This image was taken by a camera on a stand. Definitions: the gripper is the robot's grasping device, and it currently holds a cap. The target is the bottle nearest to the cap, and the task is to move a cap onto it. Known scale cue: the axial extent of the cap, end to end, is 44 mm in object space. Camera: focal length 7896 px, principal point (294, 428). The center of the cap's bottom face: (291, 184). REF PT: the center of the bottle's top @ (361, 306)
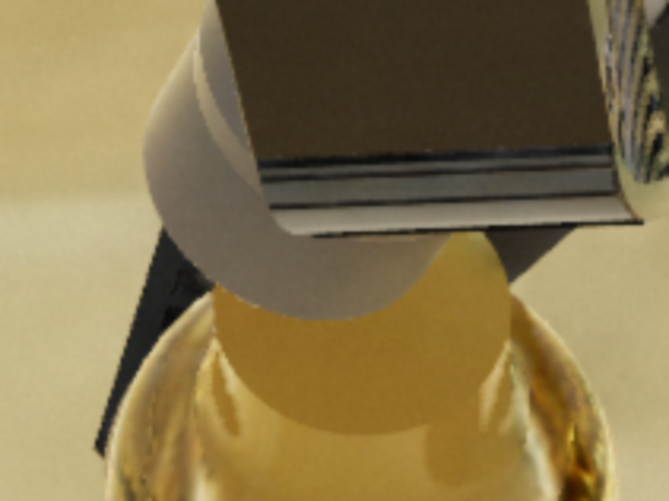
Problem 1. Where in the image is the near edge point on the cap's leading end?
(291, 321)

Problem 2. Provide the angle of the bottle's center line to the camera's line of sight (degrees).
31.9

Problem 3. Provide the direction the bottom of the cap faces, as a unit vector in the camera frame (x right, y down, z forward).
[-0.37, 0.50, 0.78]

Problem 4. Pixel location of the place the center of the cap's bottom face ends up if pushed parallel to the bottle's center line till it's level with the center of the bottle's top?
(291, 248)

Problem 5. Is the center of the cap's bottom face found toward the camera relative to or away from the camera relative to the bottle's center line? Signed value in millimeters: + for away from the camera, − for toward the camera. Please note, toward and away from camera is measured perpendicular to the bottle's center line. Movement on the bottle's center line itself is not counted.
5.6

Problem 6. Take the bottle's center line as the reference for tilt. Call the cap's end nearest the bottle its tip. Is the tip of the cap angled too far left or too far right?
Too far left

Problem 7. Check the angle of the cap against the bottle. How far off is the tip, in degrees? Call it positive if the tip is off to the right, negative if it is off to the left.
-22.0°

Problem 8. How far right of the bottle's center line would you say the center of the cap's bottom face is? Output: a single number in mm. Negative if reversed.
-5.8
